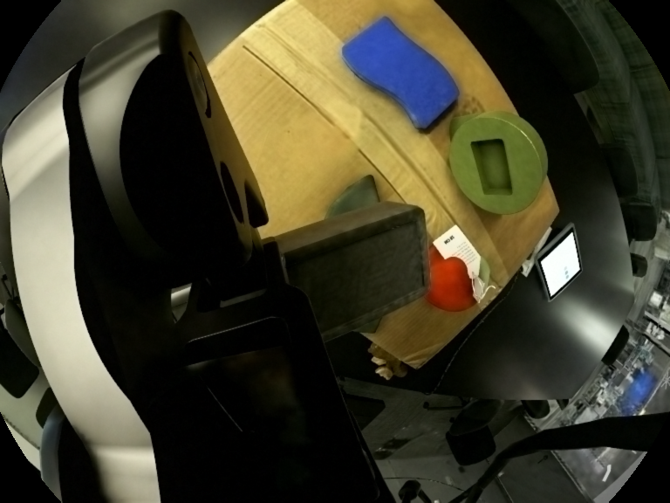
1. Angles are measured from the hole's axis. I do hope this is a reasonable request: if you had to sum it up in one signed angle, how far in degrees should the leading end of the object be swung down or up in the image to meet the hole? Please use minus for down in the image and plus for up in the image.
+2°
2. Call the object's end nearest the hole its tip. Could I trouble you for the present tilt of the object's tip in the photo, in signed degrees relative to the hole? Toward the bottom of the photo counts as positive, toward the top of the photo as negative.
+2°
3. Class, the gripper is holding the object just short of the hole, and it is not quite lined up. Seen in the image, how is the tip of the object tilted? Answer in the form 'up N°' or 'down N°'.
down 2°
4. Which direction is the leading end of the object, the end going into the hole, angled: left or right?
right
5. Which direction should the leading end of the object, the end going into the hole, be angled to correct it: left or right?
left
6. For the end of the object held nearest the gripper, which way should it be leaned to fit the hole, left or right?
right
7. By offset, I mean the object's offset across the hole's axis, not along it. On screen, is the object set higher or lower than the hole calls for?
higher
